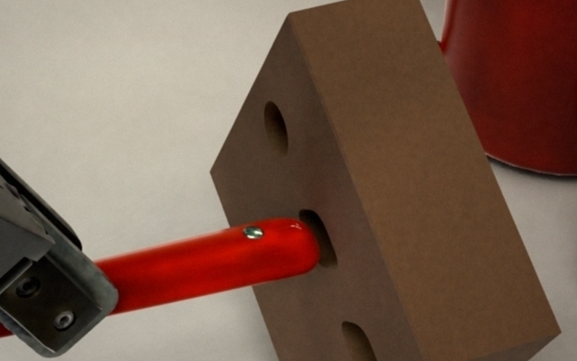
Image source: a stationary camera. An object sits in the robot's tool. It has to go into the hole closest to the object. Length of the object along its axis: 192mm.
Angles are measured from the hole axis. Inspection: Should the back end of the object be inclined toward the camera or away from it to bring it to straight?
The back end should be inclined 8° away from the camera.
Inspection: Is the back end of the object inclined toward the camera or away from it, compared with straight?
The back end is inclined 8° toward the camera.
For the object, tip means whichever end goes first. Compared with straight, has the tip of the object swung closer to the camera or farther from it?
farther
